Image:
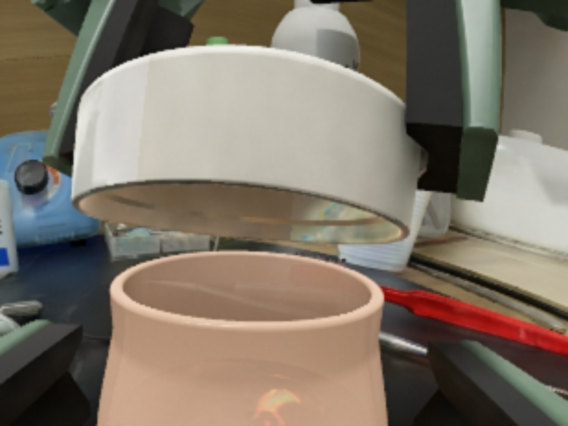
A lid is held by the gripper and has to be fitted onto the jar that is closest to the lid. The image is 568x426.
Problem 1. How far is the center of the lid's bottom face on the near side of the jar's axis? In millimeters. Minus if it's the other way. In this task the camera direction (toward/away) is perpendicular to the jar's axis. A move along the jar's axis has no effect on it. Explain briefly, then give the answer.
Lower end at (240, 221), jar at (247, 277)
Gap along the axis ≈ 10.6 mm
Pushed straight on, it lands at (238, 280)
Its miss has a component of 3.8 px to the near side
Scale that way ≈ 1.44 px/mm
Offset = 3.8 / 1.44 = 2.6 mm
Final answer: 2.6
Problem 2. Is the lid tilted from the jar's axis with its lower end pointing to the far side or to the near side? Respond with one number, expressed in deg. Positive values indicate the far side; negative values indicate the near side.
-16
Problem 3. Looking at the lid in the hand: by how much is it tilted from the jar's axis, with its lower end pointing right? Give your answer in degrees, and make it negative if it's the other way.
-4
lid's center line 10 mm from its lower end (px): (245, 166)
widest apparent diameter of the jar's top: 272 px
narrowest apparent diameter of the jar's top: 76 px
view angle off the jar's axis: 75°
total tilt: 16°
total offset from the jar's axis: 3.1 mm
